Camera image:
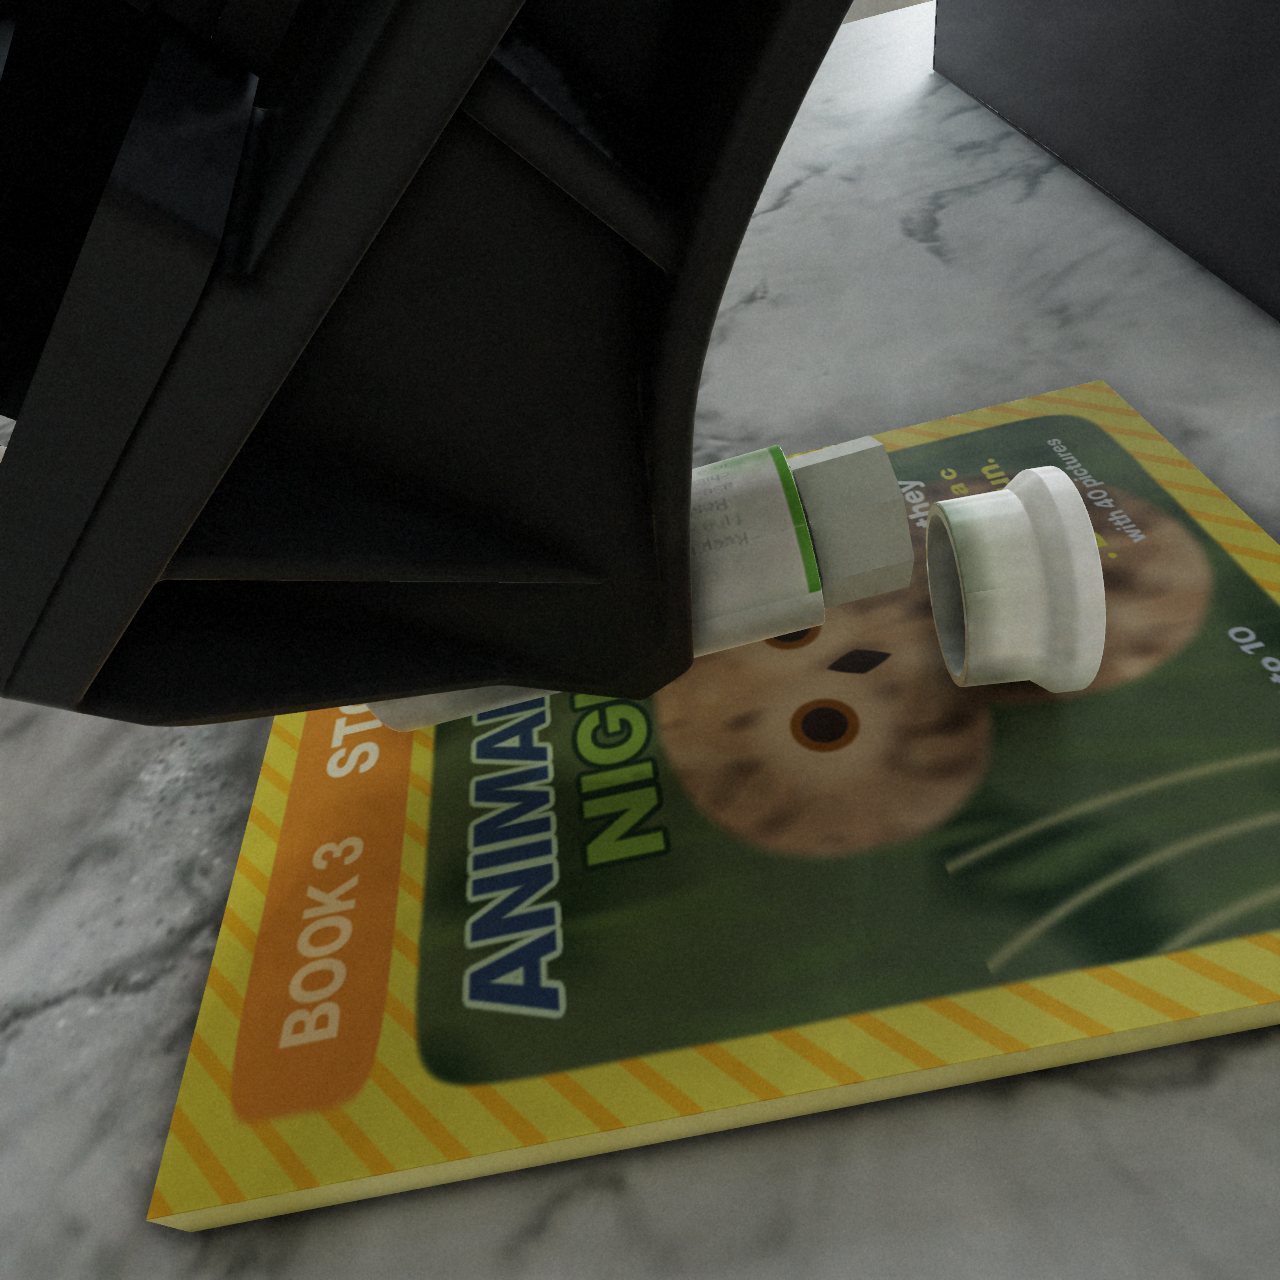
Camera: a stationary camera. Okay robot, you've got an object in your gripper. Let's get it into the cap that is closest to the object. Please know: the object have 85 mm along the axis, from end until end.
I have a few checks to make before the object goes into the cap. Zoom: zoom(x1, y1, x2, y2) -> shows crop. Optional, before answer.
zoom(600, 240, 1160, 800)
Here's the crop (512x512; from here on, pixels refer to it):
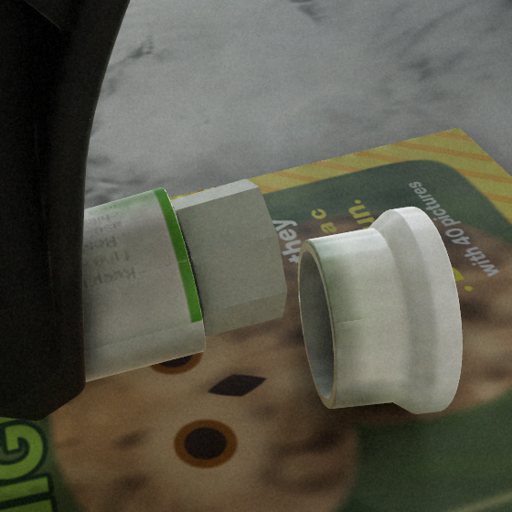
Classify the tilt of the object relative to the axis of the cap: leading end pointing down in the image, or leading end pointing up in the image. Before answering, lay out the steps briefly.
Leading end at [264, 247]
20 mm back along its center line: [148, 279]
If it were straight, that would be at [145, 266]
The difference has a component of 13.0 px down in the image
At about 5.84 px/mm, that's 13.0 / 5.84 = 2.2 mm
Its tail end leans asin(2.2 / 20) = 6° that way, so its leading end points up in the image
=> Up
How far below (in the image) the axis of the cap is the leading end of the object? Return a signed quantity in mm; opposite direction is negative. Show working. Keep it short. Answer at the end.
Leading end at [264, 247], cap at [315, 324]
Gap along the axis ≈ 6.7 mm
Pushed straight in, it lands at [306, 240]
Its miss has a component of 84.5 px up in the image
Scale that way ≈ 5.97 px/mm
Offset = 84.5 / 5.97 = 14.2 mm
=> -14.2
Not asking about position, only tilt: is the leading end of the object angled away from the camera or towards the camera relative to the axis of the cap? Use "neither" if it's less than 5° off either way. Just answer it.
neither
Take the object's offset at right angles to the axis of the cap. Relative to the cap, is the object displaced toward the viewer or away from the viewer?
Toward the viewer
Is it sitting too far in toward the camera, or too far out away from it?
Too far in toward the camera
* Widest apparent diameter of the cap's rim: 149 px
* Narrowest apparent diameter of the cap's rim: 27 px
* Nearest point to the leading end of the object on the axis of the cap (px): [274, 330]
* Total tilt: 7°
